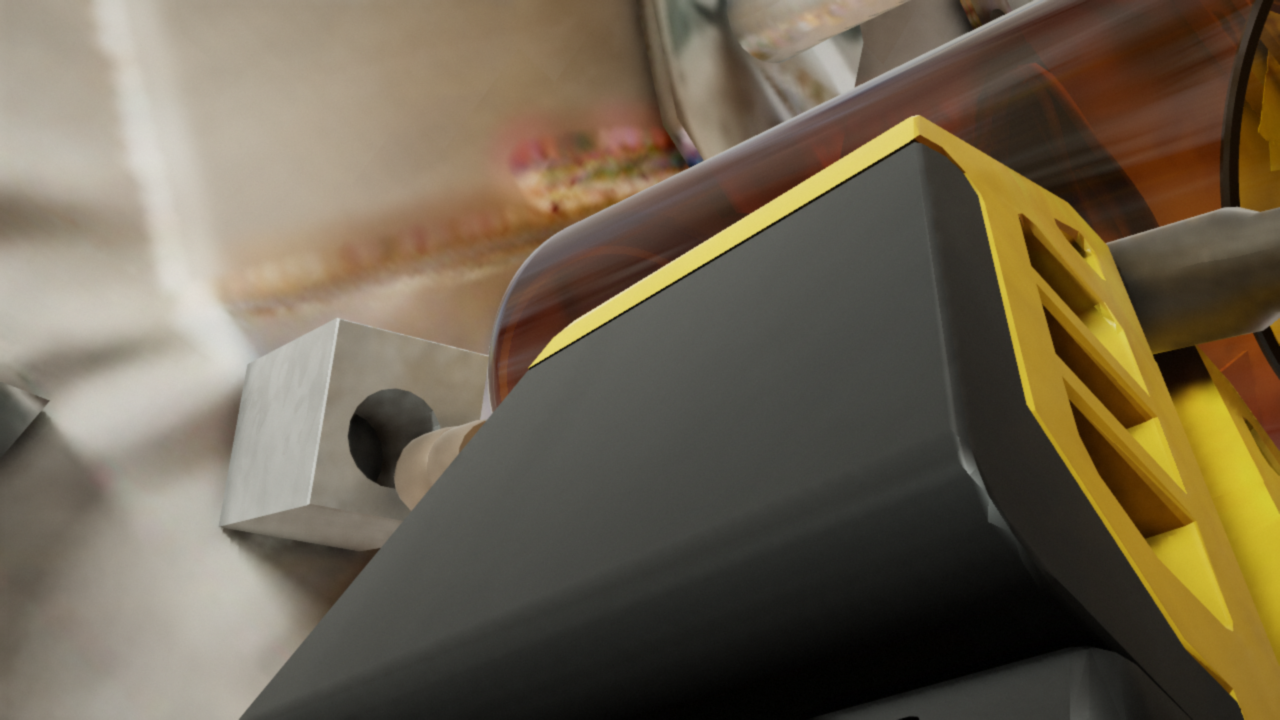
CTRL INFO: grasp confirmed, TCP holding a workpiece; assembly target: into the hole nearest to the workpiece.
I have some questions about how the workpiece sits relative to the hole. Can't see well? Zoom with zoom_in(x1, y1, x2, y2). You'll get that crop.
zoom_in(250, 320, 530, 600)
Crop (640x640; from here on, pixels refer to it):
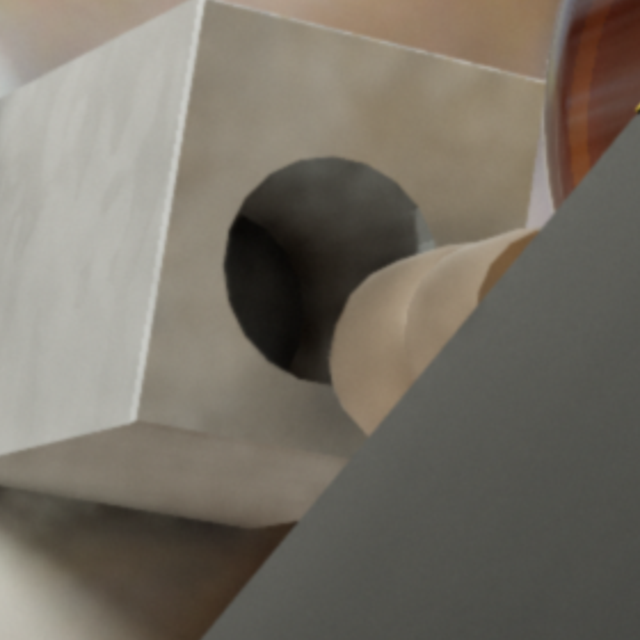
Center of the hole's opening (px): (333, 270)
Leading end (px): (393, 366)
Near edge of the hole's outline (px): (227, 298)
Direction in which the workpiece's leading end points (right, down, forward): [-0.52, 0.17, 0.84]
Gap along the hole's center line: 1.7 mm
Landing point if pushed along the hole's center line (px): (383, 369)
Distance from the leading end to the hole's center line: 7.4 mm
